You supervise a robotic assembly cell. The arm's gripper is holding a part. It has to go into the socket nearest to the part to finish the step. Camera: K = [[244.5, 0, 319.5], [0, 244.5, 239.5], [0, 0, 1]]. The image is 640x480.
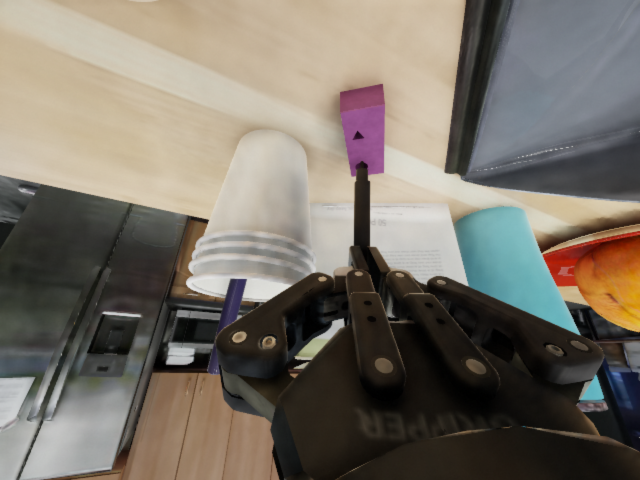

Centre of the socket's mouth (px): [361, 166]
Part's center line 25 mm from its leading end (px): [361, 195]
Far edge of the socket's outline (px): [361, 170]
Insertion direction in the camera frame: [0.03, -0.92, 0.40]
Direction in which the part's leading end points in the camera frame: [0.03, -0.99, 0.11]
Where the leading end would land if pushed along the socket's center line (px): [361, 157]
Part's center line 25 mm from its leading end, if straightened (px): [363, 190]
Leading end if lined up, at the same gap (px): [361, 169]
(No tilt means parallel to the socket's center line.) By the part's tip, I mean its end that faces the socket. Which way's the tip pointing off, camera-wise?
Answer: Toward the camera.
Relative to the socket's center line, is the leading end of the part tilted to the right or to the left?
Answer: Right
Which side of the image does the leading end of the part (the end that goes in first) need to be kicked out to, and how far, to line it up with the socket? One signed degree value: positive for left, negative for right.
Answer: 3°
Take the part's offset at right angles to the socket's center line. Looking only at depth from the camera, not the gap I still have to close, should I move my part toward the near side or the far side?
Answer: Toward the far side.
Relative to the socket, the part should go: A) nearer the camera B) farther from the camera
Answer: B
